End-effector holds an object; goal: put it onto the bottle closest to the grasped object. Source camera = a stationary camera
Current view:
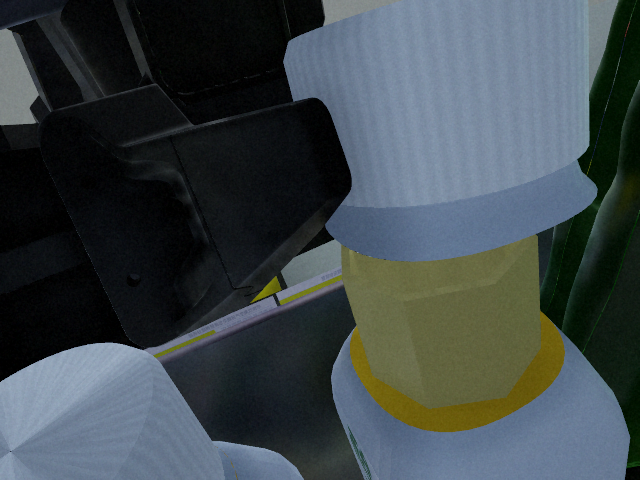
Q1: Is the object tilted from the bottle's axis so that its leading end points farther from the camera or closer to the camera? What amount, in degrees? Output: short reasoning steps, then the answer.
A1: Leading end at [445, 200]
20 mm back along its center line: [425, 59]
If it were straight, that would be at [424, 62]
The difference has a component of 4.1 px farther from the camera
At about 1.5 px/mm, that's 4.1 / 1.5 = 2.7 mm
Its back end leans asin(2.7 / 20) = 8° that way, so its leading end points closer to the camera
Answer: 8° closer
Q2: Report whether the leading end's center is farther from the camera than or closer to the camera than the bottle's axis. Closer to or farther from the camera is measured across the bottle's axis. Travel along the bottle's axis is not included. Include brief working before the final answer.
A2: Leading end at [445, 200], bottle at [428, 237]
Gap along the axis ≈ 6.6 mm
Pushed straight on, it lands at [450, 236]
Its miss has a component of 3.1 px closer to the camera
Scale that way ≈ 3.36 px/mm
Offset = 3.1 / 3.36 = 0.9 mm
Answer: Closer
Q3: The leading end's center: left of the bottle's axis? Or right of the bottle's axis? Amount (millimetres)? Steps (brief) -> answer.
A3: Leading end at [445, 200], bottle at [428, 237]
Gap along the axis ≈ 6.6 mm
Pushed straight on, it lands at [450, 236]
Its miss has a component of 21.9 px right
Scale that way ≈ 6.5 px/mm
Offset = 21.9 / 6.5 = 3.4 mm
Answer: 3.4 mm right
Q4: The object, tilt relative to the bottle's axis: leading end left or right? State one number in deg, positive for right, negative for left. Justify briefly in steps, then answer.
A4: Leading end at [445, 200]
20 mm back along its center line: [425, 59]
If it were straight, that would be at [424, 62]
The difference has a component of 1.8 px right
At about 8.08 px/mm, that's 1.8 / 8.08 = 0.2 mm
Its back end leans asin(0.2 / 20) = 1° that way, so its leading end points left
Answer: -1
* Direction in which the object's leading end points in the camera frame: [0.24, 0.90, 0.37]
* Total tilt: 8°
